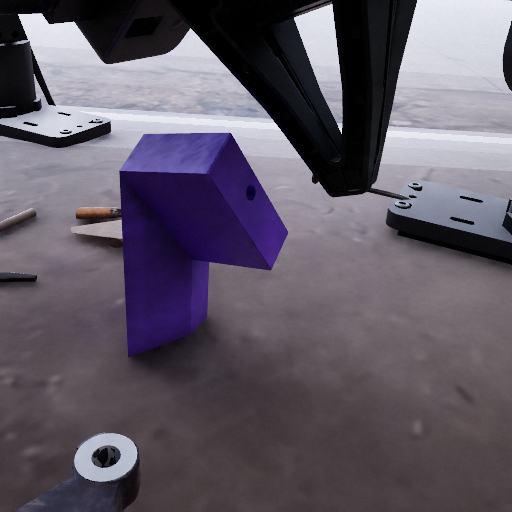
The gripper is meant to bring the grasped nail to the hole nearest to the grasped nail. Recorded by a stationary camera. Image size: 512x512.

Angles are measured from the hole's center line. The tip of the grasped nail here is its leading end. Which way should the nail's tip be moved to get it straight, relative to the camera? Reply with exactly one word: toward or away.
toward
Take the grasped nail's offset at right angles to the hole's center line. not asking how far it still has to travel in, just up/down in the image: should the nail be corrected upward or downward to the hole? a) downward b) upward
a
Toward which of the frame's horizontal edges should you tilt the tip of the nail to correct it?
Toward the bottom edge
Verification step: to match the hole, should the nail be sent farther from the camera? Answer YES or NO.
NO
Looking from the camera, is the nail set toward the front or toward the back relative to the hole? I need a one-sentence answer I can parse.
It is set toward the back.
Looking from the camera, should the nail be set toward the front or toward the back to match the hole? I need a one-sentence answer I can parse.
It should be set toward the front.
